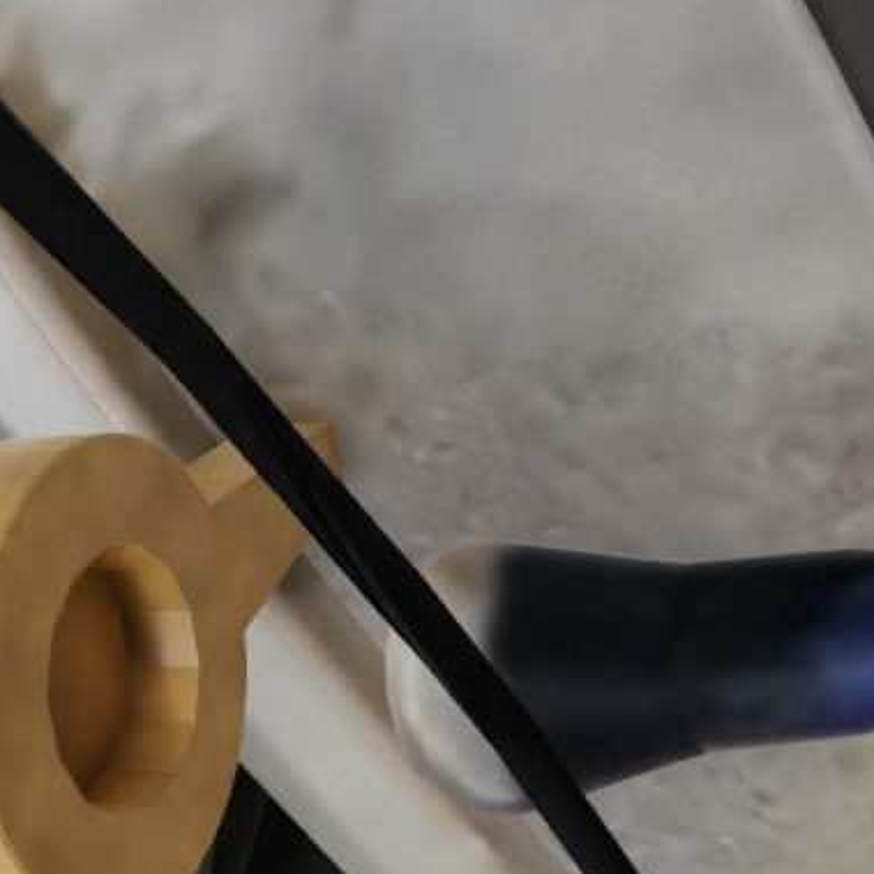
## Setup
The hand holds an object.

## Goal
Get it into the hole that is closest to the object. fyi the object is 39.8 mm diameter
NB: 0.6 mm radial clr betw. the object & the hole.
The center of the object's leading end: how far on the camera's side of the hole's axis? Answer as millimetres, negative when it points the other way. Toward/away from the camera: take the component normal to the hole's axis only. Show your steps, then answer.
Leading end at [433, 684], hole at [128, 680]
Gap along the axis ≈ 46.5 mm
Pushed straight in, it lands at [170, 677]
Its miss has a component of 42.1 px away from the camera
Scale that way ≈ 3.56 px/mm
Offset = 42.1 / 3.56 = 11.8 mm
Final answer: -11.8

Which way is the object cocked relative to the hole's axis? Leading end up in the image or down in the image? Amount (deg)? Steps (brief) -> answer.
Leading end at [433, 684]
50 mm back along its center line: [763, 651]
If it were straight, that would be at [769, 692]
The difference has a component of 39.7 px up in the image
At about 7.34 px/mm, that's 39.7 / 7.34 = 5.4 mm
Its back end leans asin(5.4 / 50) = 6° that way, so its leading end points down in the image
Final answer: down, 6 deg

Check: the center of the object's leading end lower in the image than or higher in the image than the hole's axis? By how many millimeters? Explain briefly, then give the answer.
Leading end at [433, 684], hole at [128, 680]
Gap along the axis ≈ 46.5 mm
Pushed straight in, it lands at [170, 677]
Its miss has a component of 5.0 px up in the image
Scale that way ≈ 6.57 px/mm
Offset = 5.0 / 6.57 = 0.8 mm
Final answer: higher, 0.8 mm

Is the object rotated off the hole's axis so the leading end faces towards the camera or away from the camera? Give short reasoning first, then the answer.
If it were straight, the object would be seen about 67° from end-on
It's seen about 63° from end-on
Its back end leans 67 - 63 = 4° towards the camera, so its leading end points away from the camera
Final answer: away
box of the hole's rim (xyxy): [47, 545, 198, 814]
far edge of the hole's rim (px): [199, 682]
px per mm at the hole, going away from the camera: 3.7
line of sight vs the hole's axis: 55 deg
